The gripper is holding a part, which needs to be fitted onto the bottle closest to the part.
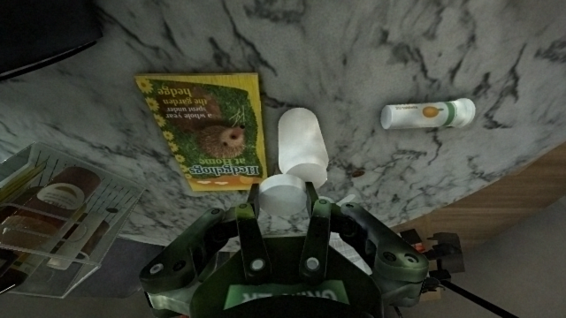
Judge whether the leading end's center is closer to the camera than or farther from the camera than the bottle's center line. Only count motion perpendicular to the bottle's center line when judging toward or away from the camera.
Farther
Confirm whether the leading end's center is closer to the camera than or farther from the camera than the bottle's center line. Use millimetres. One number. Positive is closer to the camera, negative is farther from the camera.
-10.8
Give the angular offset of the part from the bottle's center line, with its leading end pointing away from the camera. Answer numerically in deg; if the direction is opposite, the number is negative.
+4
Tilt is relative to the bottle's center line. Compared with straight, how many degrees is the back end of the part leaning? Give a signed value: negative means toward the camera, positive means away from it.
-4°
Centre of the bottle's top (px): (305, 178)
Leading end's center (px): (282, 191)
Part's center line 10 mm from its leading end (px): (283, 199)
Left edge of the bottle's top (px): (284, 180)
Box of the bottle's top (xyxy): [284, 162, 327, 191]
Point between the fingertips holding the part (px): (282, 190)
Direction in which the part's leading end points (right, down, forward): [-0.03, -0.63, 0.77]
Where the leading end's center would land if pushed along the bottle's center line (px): (282, 187)
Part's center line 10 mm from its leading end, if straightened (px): (283, 199)
